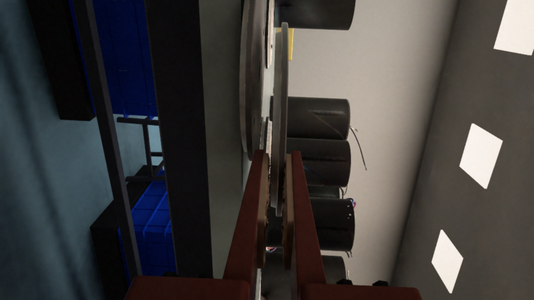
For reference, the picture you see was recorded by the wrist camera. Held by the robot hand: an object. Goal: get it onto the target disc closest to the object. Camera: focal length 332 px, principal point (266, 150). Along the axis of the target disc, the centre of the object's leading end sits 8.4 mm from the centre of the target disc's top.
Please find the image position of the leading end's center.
(273, 121)
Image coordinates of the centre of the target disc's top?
(259, 72)
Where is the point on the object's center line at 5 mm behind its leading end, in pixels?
(283, 121)
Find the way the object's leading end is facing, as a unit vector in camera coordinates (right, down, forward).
[-1.00, -0.03, 0.02]
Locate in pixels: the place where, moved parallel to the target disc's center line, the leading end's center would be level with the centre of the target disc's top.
(256, 120)
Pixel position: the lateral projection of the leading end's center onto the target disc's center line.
(275, 72)
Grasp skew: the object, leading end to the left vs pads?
Yes
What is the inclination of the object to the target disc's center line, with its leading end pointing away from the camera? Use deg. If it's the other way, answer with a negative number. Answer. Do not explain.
0
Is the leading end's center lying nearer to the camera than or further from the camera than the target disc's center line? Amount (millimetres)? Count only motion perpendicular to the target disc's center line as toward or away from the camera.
Can't tell exactly from this view: somewhere between 26.0 mm nearer and 2.0 mm nearer. A closer look or another angle would help.
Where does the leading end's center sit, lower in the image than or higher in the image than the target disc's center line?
Lower
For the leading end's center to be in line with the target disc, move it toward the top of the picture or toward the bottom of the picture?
Up
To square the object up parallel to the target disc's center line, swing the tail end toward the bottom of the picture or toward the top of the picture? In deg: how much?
Down, 1 deg
